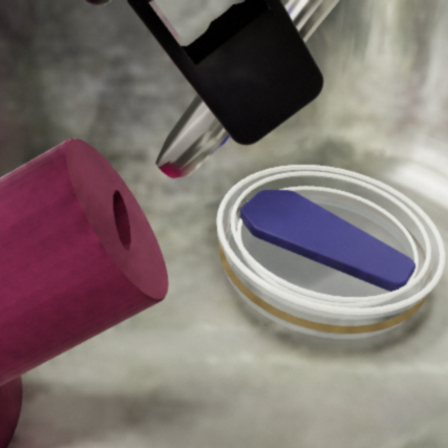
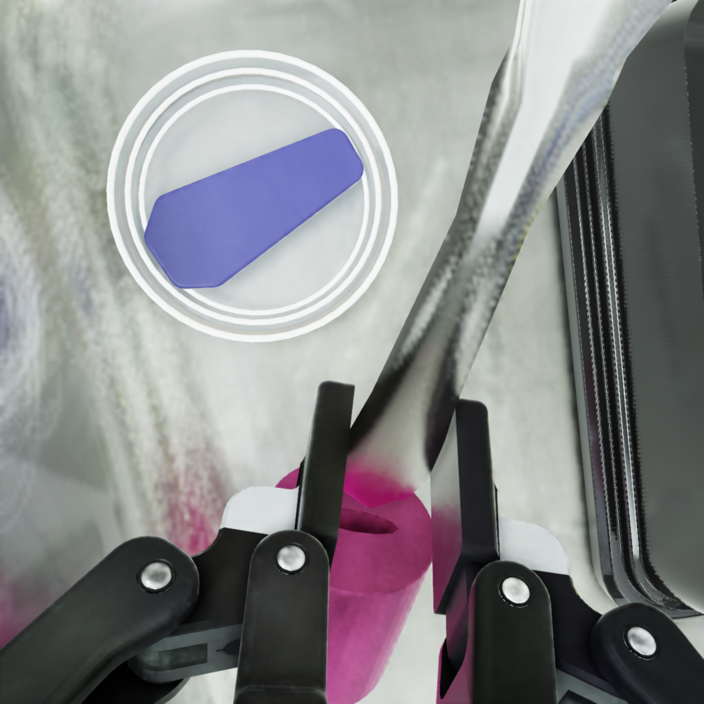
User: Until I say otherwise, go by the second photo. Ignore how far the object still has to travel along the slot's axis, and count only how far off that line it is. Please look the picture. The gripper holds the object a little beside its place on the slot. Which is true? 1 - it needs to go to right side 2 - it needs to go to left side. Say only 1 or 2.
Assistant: 2

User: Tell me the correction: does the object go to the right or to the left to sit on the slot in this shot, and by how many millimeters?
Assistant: To the left, 2 millimeters

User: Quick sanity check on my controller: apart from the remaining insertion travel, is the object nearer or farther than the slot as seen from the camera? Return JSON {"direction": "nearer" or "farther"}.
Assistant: {"direction": "nearer"}

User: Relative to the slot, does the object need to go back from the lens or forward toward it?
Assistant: Back from the lens, 6 mm.

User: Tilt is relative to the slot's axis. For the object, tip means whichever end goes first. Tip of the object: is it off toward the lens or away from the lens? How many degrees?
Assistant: Away from the lens, 21°

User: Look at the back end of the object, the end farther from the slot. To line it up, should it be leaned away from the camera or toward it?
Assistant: Away
